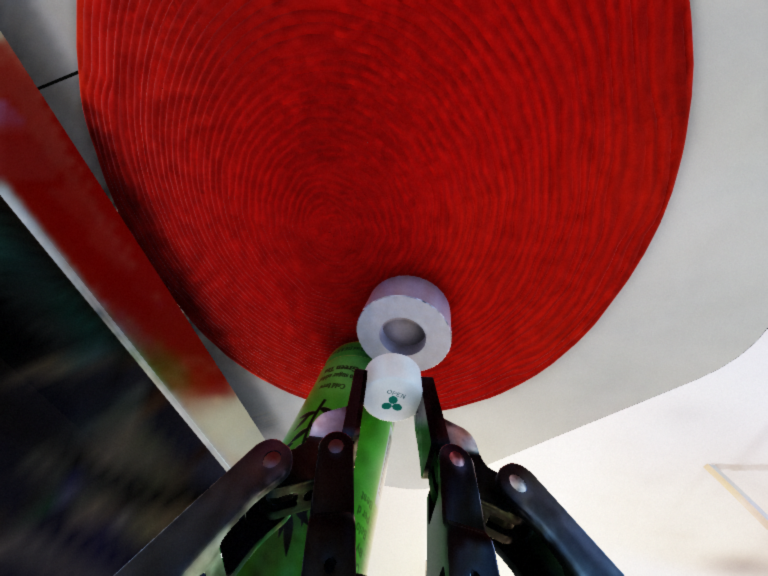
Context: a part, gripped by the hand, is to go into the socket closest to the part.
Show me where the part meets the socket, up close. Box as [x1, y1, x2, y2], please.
[320, 280, 470, 430]
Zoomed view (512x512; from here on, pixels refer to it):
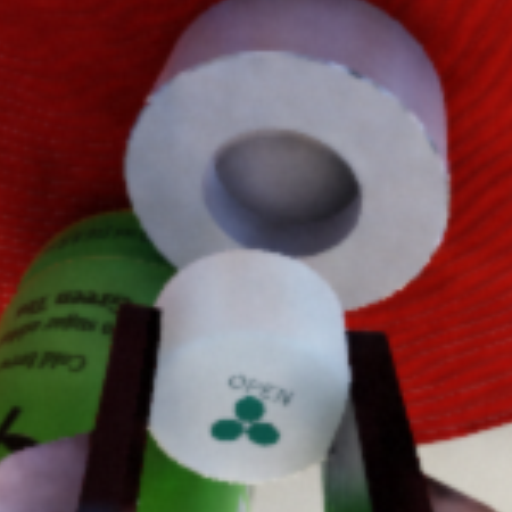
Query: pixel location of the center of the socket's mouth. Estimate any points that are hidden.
[280, 195]
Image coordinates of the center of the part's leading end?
[247, 322]
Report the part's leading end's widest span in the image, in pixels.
191
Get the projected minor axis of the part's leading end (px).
147
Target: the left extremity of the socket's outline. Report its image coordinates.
[202, 176]
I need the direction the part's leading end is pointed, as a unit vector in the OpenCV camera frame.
[0.03, -0.40, 0.91]
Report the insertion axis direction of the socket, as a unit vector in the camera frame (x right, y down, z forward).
[0.21, -0.45, 0.87]
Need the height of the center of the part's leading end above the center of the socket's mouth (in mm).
34
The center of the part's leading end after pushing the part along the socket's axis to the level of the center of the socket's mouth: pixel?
[278, 188]
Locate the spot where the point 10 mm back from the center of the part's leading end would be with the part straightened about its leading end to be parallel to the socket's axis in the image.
[235, 374]
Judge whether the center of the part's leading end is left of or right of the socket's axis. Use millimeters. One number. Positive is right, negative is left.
-1
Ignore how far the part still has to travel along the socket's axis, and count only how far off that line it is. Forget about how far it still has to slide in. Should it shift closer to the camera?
No
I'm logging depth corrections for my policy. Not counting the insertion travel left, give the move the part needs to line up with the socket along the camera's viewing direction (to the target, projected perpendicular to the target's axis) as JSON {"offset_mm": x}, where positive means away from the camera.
{"offset_mm": 2}
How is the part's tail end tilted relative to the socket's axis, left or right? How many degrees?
10 degrees right
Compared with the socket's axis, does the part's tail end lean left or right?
right
